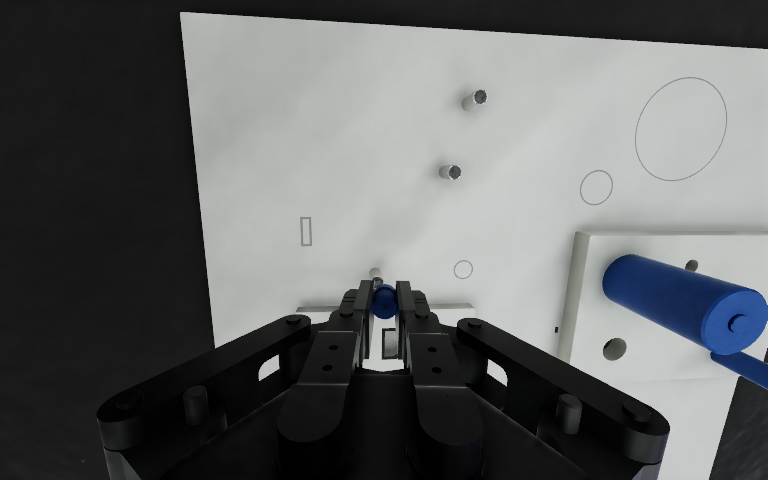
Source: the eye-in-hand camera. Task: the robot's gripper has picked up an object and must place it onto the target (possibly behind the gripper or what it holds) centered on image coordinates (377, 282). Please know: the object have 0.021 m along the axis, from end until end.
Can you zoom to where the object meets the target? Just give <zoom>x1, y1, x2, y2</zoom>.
<zoom>330, 240, 430, 340</zoom>
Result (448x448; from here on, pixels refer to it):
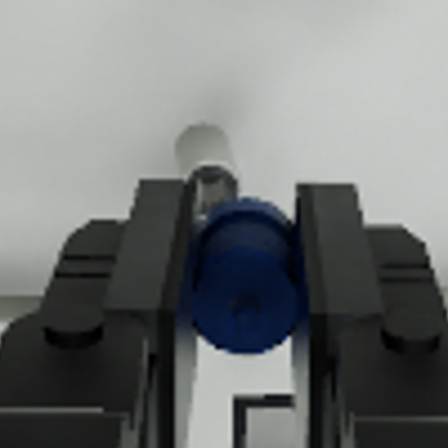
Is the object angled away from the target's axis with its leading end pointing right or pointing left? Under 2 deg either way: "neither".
Right
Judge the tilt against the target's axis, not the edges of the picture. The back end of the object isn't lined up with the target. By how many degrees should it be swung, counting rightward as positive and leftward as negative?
+6°
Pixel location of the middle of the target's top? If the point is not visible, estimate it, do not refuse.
[211, 190]
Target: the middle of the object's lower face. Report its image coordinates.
[246, 245]
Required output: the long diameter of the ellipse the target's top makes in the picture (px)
62
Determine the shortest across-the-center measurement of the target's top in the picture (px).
58
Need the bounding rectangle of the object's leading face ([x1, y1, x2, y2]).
[193, 195, 299, 295]
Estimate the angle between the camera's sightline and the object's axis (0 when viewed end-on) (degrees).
22
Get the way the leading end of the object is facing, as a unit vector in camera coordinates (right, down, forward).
[0.01, -0.22, 0.98]
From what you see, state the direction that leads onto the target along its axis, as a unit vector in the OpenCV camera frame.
[-0.09, -0.21, 0.97]
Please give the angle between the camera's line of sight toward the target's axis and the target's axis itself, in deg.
20
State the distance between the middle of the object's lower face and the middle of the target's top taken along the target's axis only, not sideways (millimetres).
18
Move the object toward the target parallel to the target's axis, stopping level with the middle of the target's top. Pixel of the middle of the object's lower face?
[232, 191]
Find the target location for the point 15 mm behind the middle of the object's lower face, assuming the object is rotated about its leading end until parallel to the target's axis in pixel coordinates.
[260, 299]
